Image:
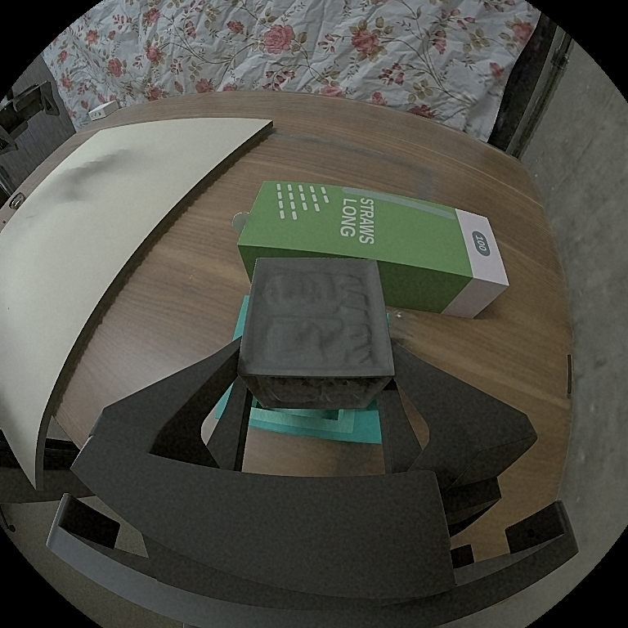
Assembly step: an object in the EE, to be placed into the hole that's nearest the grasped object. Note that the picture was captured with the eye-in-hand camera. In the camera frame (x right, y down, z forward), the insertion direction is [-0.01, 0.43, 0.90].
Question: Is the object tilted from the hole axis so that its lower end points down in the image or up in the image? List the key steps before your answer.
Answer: Lower end at (314, 362)
50 mm back along its center line: (316, 313)
If it were straight, that would be at (316, 327)
The difference has a component of 14.8 px up in the image
At about 2.4 px/mm, that's 14.8 / 2.4 = 6.2 mm
Its upper end leans asin(6.2 / 50) = 7° that way, so its lower end points down in the image
So: Down

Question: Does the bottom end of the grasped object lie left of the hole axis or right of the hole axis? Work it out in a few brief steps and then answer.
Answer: Lower end at (314, 362), hole at (300, 368)
Gap along the axis ≈ 6.2 mm
Pushed straight in, it lands at (314, 364)
Its miss has a component of 13.5 px right
Scale that way ≈ 1.74 px/mm
Offset = 13.5 / 1.74 = 7.8 mm
So: Right

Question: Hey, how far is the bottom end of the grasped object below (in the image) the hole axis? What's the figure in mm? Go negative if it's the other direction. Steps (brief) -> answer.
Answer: Lower end at (314, 362), hole at (300, 368)
Gap along the axis ≈ 6.2 mm
Pushed straight in, it lands at (314, 364)
Its miss has a component of 3.2 px up in the image
Scale that way ≈ 1.68 px/mm
Offset = 3.2 / 1.68 = 1.9 mm
So: -1.9

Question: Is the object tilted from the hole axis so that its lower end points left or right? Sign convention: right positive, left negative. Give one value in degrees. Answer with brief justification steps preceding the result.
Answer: Lower end at (314, 362)
50 mm back along its center line: (316, 313)
If it were straight, that would be at (316, 327)
The difference has a component of 0.0 px right
At about 2.63 px/mm, that's 0.0 / 2.63 = 0.0 mm
Its upper end leans asin(0.0 / 50) = 0° that way
So: 0

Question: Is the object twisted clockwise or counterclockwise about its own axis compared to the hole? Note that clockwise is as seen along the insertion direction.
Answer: Counterclockwise
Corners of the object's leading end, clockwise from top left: (270, 320), (358, 321), (365, 408), (262, 407)
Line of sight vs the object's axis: 22°
